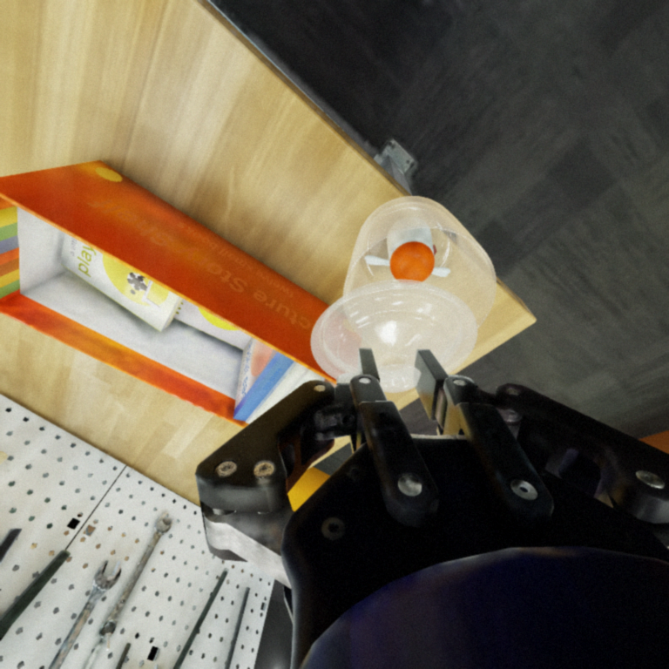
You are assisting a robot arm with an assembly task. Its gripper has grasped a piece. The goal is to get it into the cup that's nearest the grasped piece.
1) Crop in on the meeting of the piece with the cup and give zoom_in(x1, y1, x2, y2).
zoom_in(309, 100, 669, 460)
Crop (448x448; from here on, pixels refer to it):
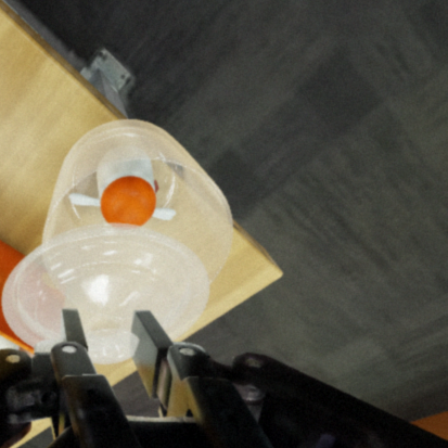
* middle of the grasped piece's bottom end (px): x=100, y=290
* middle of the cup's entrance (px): x=133, y=249
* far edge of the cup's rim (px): x=139, y=317
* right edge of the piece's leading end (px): x=191, y=277
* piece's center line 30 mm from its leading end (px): x=106, y=342
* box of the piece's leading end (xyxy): [13, 221, 190, 339]
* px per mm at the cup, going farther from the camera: 1.8
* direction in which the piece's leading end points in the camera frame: [0.03, -0.75, 0.66]
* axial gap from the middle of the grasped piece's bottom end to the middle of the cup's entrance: 14.5 mm
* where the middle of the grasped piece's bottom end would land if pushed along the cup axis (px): x=99, y=274
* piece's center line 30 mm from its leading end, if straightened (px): x=102, y=332

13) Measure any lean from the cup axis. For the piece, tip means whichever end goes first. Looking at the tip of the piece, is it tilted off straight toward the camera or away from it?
Toward

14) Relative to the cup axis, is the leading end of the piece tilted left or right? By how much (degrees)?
left, 2.1°

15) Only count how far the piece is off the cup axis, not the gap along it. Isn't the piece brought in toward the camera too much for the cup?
No

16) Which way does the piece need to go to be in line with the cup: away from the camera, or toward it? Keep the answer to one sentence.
It needs to go toward the camera.
